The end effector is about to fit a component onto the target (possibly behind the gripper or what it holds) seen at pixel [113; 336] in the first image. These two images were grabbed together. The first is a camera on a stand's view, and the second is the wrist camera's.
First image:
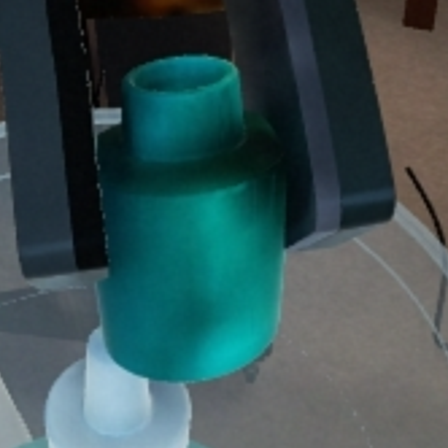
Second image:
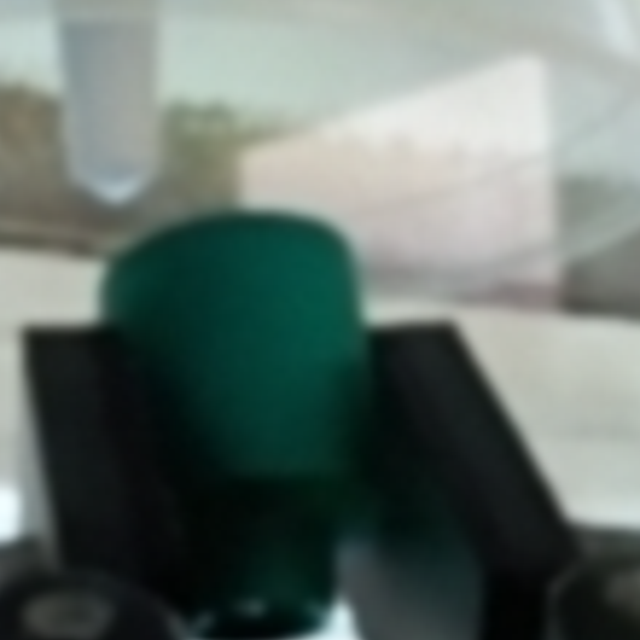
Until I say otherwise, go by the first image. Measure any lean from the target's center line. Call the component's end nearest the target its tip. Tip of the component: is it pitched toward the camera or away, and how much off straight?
Toward, 17.1°

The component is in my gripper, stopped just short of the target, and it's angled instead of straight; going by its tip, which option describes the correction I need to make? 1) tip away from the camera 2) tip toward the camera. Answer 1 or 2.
1

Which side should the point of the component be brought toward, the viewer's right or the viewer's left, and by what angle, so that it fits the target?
The viewer's left, 2.2°

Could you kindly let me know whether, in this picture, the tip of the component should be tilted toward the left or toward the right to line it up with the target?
The tip should be tilted toward the left.

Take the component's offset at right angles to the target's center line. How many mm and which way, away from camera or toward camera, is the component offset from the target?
2.5 mm toward the camera.

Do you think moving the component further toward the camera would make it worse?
Yes

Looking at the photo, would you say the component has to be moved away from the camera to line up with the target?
Yes

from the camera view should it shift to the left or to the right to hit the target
to the left

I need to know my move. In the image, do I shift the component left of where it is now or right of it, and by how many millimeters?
Left of it, 8.1 mm
